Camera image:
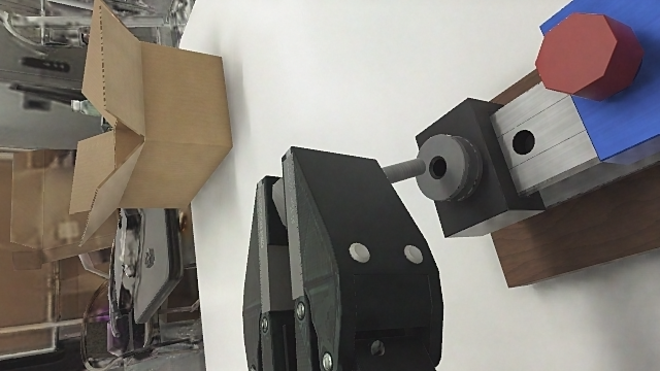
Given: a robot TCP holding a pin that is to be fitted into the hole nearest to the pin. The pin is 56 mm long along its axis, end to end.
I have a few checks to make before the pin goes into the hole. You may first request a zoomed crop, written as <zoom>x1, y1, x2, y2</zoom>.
<zoom>350, 100, 460, 210</zoom>
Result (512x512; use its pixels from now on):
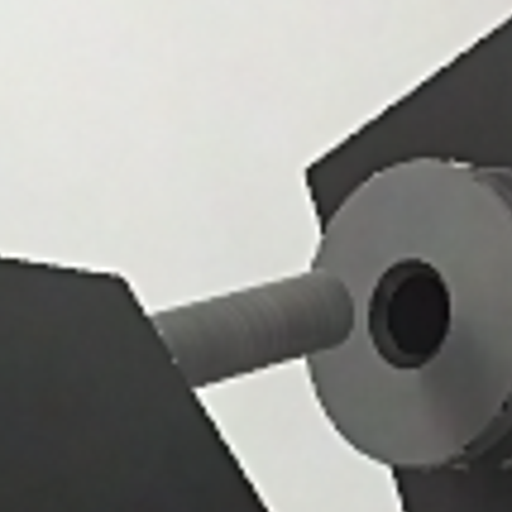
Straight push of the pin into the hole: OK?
No. Tilt the pin's back end 14° toward the top of the picture and 5° further from the camera, pivoting on its leading end. Then push it straight in.
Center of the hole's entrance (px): (408, 314)
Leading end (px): (330, 307)
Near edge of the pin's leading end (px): (362, 308)
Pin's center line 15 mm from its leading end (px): (190, 346)
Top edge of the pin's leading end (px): (328, 267)
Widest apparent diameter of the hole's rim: 94 px
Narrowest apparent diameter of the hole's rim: 69 px
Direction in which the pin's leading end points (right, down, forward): [0.78, -0.21, 0.59]
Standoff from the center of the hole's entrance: 9 mm
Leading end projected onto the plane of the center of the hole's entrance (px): (412, 313)
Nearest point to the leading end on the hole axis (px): (327, 308)
